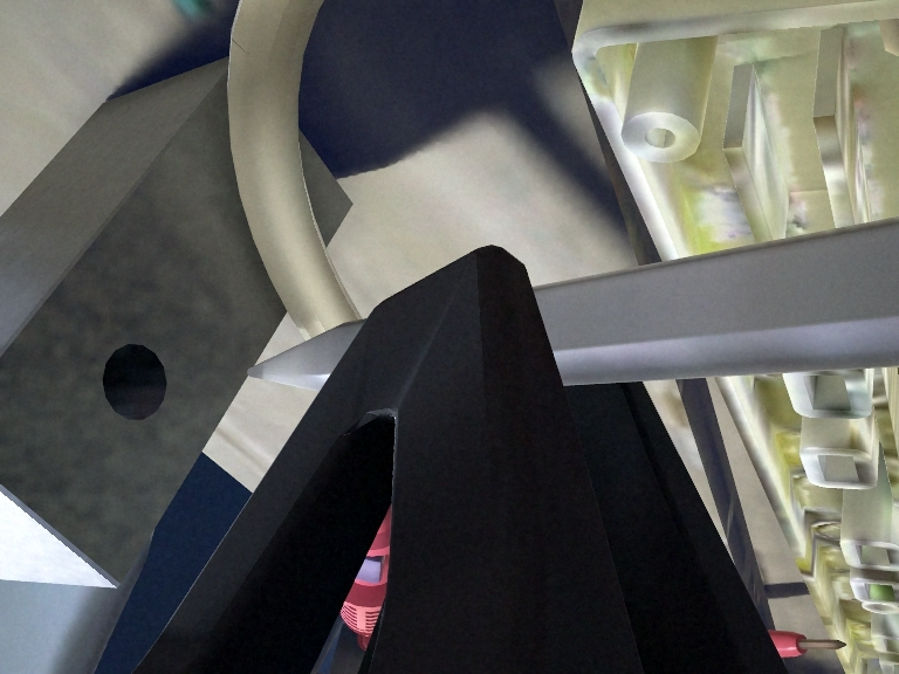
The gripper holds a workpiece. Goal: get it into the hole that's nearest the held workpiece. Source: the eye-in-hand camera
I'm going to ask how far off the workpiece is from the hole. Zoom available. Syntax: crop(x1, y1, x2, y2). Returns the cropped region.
crop(20, 190, 470, 640)
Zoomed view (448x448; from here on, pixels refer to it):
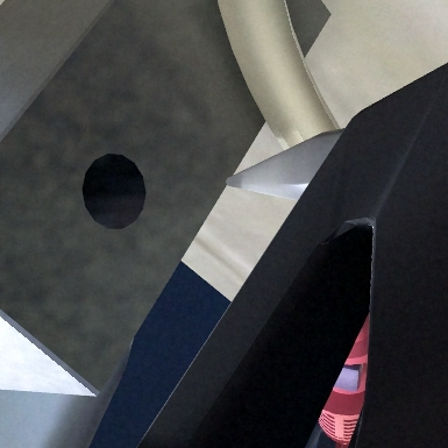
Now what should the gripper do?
Tilt the workpiece's back end 14° away from the camera, pivoting on its leading end. Move the workpiece 5.3 mm toward the camera. Then guide it straight in.
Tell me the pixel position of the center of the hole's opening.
(115, 191)
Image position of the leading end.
(230, 181)
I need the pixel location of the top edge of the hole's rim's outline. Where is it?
(110, 153)
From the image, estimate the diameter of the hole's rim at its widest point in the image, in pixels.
75 px
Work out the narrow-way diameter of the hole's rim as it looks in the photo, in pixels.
63 px
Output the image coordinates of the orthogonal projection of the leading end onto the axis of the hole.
(193, 182)
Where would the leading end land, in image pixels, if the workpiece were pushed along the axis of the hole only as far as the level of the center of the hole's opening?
(152, 190)
